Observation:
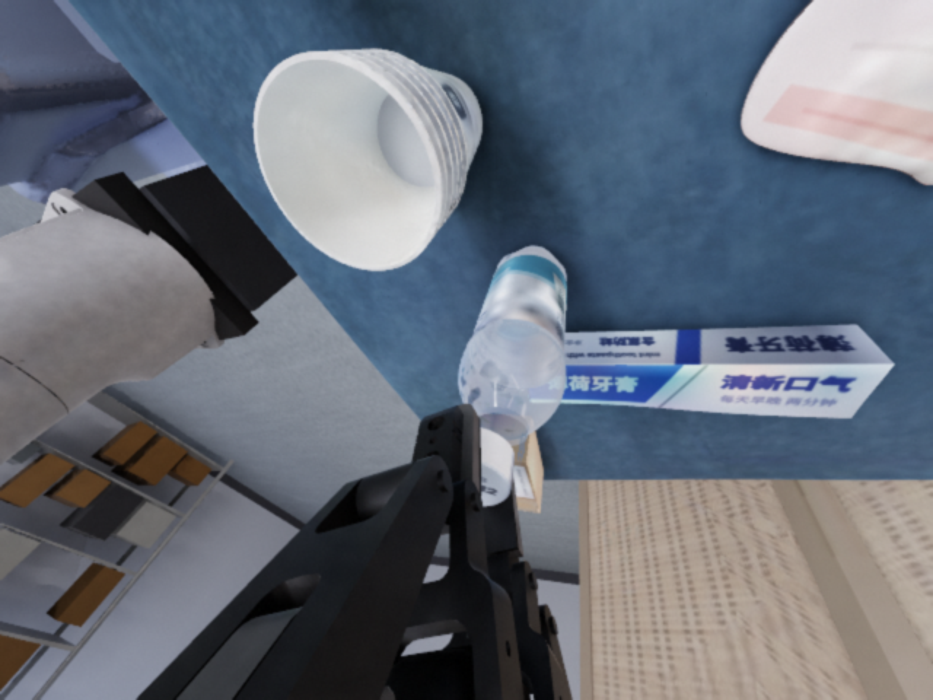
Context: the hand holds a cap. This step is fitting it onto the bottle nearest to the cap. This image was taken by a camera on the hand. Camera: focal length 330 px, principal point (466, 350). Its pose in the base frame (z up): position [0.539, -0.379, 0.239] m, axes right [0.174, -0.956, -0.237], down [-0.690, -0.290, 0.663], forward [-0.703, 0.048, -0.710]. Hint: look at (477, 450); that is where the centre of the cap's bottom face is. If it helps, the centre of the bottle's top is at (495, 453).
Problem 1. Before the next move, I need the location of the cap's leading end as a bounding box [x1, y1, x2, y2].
[442, 424, 514, 473]
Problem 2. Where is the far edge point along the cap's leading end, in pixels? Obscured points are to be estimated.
(473, 471)
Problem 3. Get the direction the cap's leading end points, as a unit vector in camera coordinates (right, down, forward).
[0.21, -0.57, 0.79]
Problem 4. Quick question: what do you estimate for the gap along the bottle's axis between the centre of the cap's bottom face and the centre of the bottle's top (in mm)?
7 mm
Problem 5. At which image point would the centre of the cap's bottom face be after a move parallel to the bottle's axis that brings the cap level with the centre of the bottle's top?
(481, 435)
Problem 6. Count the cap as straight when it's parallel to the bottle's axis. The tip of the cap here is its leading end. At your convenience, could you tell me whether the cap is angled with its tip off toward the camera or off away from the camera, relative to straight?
Away
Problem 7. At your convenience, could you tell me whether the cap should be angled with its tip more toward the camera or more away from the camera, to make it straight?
Toward
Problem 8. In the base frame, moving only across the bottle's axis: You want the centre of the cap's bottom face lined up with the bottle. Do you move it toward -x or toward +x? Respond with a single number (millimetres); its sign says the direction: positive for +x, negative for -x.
-11
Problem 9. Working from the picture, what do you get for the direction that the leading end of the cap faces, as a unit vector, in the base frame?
[-0.12, 0.00, -0.99]
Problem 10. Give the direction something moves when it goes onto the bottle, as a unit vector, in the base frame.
[0.00, 0.00, -1.00]
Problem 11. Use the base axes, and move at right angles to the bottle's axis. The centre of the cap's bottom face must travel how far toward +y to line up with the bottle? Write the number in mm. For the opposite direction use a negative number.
-9
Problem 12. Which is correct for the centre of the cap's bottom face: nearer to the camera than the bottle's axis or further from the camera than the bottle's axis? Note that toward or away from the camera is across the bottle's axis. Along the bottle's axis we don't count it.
Nearer
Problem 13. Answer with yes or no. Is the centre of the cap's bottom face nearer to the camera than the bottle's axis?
Yes
